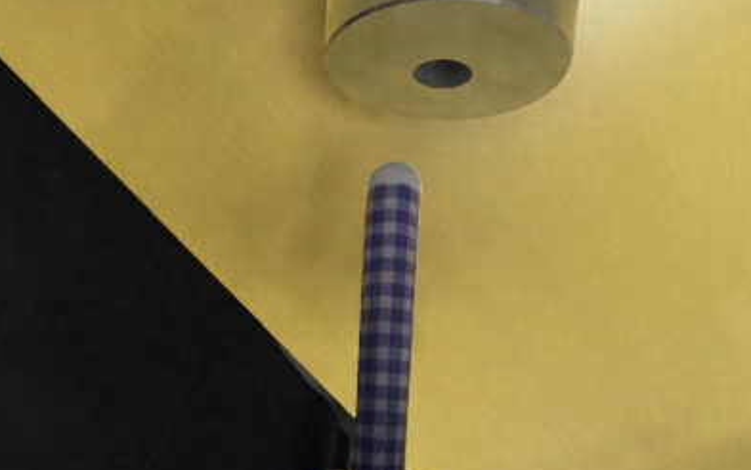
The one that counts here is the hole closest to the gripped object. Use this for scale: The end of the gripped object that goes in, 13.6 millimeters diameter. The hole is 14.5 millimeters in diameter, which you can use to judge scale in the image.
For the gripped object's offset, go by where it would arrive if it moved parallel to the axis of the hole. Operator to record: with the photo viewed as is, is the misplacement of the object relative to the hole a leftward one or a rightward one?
Leftward
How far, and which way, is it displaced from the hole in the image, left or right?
10 mm left
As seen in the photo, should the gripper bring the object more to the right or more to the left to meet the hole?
It should bring it more to the right.
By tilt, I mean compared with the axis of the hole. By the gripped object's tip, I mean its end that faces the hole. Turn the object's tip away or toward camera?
toward
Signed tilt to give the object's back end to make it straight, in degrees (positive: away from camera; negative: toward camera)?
+14°
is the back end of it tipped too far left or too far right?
right
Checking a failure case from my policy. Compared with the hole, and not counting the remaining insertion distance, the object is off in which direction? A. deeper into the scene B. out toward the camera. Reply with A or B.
B
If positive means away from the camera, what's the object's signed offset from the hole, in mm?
-2 mm
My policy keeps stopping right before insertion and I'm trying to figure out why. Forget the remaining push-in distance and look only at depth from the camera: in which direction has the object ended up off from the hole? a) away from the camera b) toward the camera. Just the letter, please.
b
